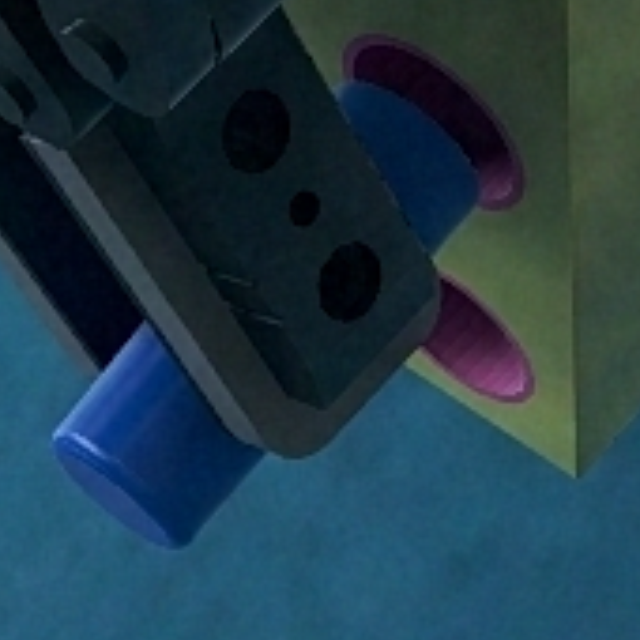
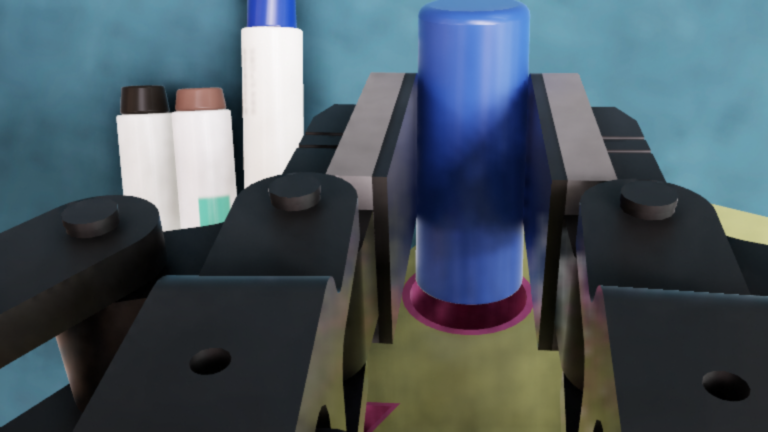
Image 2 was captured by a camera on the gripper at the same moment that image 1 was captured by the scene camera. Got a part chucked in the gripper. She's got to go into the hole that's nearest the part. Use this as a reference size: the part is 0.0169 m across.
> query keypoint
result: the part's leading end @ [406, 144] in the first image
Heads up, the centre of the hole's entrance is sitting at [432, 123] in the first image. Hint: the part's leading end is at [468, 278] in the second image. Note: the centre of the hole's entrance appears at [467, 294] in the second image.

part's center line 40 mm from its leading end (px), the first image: [133, 475]
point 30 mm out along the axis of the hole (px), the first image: [217, 347]
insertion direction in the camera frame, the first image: [0.67, -0.68, 0.29]
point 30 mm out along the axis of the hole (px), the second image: [470, 122]
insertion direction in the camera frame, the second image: [0.04, 0.87, 0.49]
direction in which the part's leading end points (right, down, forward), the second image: [0.03, 0.91, 0.41]
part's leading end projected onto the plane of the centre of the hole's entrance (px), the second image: [468, 295]
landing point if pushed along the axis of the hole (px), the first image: [429, 120]
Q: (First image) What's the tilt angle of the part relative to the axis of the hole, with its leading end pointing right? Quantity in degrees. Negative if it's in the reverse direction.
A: -4
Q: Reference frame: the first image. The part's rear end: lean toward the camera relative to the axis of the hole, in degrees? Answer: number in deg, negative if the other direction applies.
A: -3
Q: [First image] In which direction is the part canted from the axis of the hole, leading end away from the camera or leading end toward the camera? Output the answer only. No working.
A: toward
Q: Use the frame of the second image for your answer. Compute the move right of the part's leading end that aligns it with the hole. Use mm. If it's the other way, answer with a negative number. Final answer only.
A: -0.1
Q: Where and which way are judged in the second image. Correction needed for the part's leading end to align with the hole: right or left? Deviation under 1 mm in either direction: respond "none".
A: none
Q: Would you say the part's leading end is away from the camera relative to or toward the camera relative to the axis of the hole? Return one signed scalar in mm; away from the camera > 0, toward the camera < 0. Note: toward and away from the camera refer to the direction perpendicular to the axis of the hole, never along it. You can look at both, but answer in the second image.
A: -0.4
